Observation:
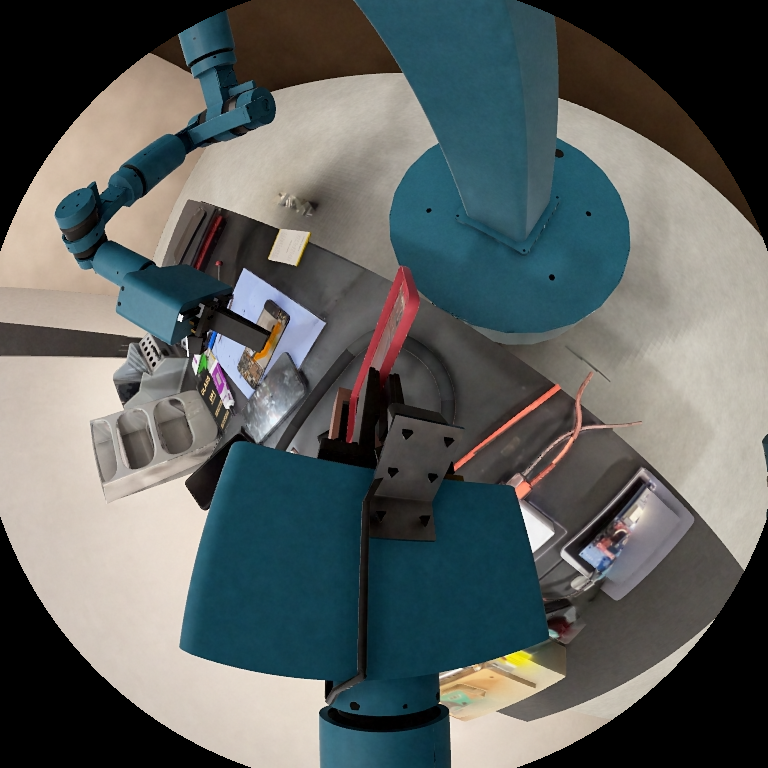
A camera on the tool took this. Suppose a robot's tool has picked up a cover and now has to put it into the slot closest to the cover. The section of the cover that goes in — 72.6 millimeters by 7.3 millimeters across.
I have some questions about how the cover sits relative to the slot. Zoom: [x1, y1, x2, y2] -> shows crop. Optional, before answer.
[170, 220, 480, 530]
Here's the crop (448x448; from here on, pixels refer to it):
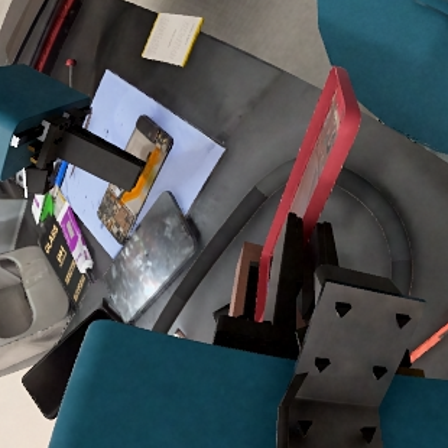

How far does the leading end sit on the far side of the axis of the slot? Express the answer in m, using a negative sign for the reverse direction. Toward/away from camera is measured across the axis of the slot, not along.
0.0041

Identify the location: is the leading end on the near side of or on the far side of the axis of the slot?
Far side

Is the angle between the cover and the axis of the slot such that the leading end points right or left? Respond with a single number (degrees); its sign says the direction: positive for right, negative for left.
-1

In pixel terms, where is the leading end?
[262, 294]

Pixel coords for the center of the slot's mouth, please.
[251, 306]

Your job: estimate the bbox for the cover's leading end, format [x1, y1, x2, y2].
[253, 260, 269, 333]

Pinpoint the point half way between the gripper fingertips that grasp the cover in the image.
[302, 236]

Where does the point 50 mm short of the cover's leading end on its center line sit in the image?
[283, 241]

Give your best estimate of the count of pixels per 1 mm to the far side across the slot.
1.1

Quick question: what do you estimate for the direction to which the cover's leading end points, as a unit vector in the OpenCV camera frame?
[-0.33, 0.72, 0.61]

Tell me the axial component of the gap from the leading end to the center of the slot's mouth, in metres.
0.0104 m

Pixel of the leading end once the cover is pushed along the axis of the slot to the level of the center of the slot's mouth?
[258, 303]

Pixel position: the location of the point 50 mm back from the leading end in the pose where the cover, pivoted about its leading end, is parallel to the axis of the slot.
[281, 242]
